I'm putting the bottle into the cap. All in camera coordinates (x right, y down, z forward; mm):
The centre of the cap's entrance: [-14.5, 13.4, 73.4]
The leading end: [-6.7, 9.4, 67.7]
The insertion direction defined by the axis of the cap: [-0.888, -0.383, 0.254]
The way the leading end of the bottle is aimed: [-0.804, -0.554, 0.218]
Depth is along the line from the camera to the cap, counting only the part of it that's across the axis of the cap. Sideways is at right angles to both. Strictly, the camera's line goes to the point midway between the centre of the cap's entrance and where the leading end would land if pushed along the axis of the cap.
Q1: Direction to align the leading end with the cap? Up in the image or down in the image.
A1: down
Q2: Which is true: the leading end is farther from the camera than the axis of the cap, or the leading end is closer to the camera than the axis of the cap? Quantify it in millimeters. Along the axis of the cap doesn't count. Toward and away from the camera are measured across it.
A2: 5.5 mm closer
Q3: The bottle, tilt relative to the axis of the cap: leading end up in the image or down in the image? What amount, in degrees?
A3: 10.3 degrees up
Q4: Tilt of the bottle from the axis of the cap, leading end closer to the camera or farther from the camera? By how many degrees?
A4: 4.2 degrees closer
